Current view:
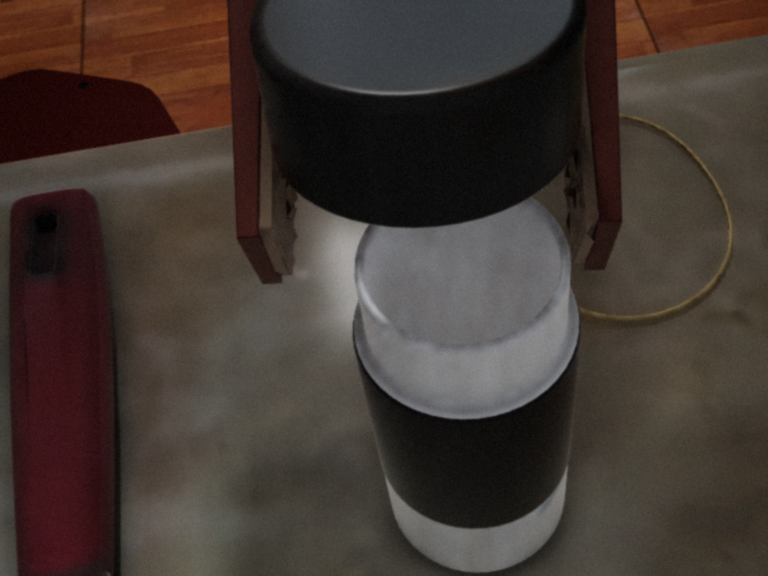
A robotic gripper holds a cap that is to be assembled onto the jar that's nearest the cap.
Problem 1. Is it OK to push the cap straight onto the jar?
Not yet. Swing the cap's top 10° nearer to the camera, pivoting on its leading end. Shift the cap 5 mm to the right and 2 mm further from the camera. Then guide it straight on.
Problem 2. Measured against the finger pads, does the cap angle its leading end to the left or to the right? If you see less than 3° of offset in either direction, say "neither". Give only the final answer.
neither
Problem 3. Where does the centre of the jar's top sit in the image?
[461, 258]
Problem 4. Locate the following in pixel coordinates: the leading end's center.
[424, 126]
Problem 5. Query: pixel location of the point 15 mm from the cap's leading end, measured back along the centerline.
[418, 46]
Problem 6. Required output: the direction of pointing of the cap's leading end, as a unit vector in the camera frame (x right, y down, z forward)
[0.09, 0.71, 0.70]
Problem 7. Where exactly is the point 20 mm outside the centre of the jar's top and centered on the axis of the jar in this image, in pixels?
[458, 191]
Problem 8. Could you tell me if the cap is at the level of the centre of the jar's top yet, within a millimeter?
no
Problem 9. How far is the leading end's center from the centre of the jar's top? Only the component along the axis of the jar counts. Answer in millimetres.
39 mm
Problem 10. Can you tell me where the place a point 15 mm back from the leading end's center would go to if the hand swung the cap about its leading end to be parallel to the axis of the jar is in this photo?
[419, 57]
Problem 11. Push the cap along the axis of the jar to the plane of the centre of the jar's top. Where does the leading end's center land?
[436, 267]
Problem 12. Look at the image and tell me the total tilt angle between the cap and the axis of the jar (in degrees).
10°
